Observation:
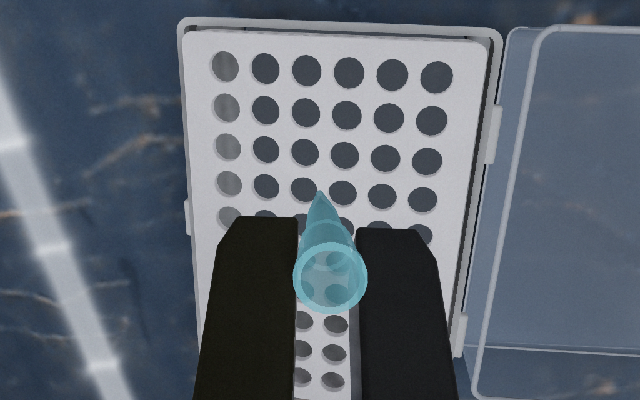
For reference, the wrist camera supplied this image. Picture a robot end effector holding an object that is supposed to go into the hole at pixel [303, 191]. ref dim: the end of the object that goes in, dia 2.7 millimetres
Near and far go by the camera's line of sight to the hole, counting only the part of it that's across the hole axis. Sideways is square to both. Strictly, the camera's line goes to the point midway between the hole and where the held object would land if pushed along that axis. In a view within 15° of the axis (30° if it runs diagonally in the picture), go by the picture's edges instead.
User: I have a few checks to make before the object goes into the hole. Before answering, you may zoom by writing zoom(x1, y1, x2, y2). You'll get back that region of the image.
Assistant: zoom(250, 160, 360, 270)
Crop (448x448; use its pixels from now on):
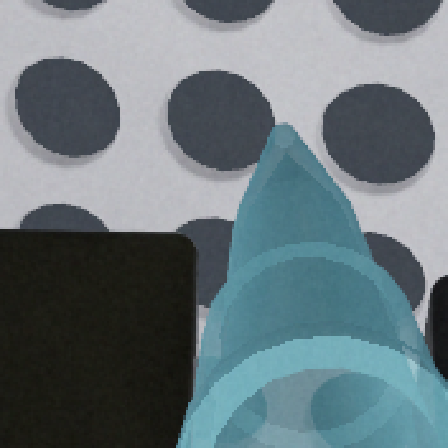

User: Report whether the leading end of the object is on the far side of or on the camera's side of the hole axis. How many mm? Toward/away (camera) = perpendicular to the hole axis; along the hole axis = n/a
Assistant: 2.8 mm to the camera's side

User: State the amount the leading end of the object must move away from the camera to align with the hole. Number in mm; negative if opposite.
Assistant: 2.8

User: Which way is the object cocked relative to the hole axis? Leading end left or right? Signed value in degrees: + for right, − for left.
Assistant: -4

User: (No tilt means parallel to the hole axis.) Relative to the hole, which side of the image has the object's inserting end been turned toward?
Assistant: Left

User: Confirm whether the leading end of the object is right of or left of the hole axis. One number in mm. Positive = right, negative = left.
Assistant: 4.1

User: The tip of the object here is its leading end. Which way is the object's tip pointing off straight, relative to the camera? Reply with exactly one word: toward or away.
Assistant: away

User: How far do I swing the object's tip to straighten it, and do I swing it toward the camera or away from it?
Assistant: 15°, toward the camera
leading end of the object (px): (283, 134)
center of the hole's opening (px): (217, 126)
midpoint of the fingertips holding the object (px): (311, 329)
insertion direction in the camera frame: [0.16, -0.35, 0.92]
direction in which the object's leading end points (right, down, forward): [-0.02, -0.16, 0.99]
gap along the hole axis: 2.8 mm
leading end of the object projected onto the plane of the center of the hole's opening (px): (290, 120)
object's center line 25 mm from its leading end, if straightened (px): (207, 294)
